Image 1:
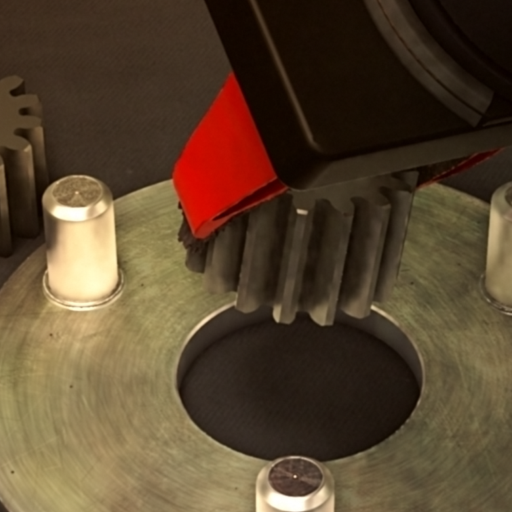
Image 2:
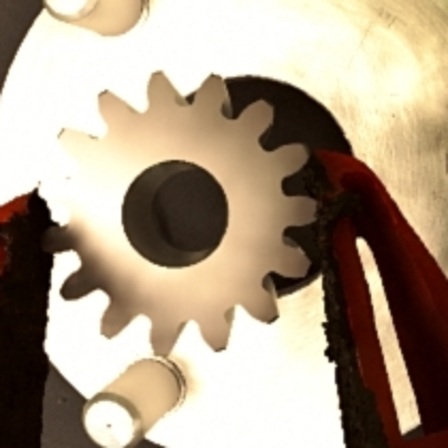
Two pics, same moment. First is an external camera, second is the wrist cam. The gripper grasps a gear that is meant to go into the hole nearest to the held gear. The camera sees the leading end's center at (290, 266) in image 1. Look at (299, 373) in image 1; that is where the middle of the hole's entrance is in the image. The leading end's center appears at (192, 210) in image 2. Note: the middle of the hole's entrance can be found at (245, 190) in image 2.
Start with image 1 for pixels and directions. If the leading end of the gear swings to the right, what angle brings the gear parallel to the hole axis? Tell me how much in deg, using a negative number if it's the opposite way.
+8
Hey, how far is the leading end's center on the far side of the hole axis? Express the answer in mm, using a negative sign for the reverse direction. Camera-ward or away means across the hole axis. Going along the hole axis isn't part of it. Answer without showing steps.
-2.0
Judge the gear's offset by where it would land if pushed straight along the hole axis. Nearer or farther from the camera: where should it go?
farther
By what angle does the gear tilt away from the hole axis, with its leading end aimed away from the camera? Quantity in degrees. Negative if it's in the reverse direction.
-10
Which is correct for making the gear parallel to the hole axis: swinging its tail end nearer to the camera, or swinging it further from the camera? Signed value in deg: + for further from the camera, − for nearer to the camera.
-10
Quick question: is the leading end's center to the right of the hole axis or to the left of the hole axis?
left
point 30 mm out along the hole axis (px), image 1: (300, 264)
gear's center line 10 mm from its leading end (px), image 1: (297, 223)
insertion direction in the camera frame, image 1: [-0.01, 0.71, 0.70]
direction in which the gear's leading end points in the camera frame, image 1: [-0.15, 0.81, 0.57]
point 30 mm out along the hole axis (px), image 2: (208, 204)
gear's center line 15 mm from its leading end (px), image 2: (182, 212)
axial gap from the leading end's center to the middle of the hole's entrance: 31.1 mm
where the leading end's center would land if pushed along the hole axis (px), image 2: (233, 194)
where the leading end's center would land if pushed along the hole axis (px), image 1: (290, 380)
